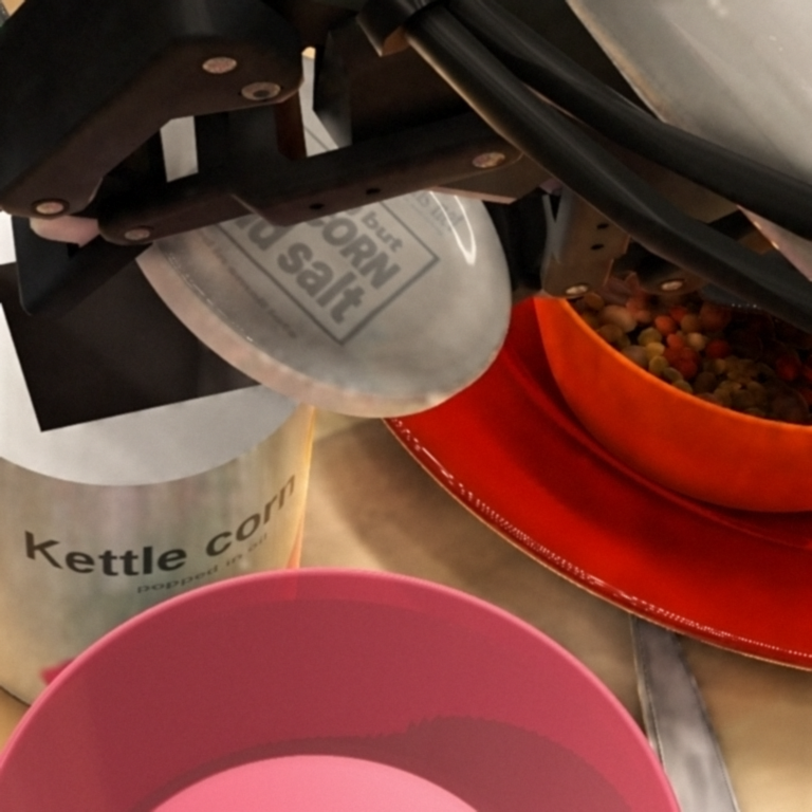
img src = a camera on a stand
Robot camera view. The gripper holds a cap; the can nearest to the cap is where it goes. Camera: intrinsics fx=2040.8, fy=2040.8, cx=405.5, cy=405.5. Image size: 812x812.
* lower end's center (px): (306, 236)
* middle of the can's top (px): (123, 324)
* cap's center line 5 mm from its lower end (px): (320, 219)
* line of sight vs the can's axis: 41.2°
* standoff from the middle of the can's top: 24.4 mm
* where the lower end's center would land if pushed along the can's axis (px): (300, 327)
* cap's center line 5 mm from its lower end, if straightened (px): (308, 216)

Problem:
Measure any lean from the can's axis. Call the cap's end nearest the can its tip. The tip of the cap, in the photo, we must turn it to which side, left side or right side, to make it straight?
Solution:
right

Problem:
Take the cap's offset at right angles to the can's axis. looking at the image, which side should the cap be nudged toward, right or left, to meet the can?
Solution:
left

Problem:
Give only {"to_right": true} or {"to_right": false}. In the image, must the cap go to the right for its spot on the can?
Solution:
{"to_right": false}
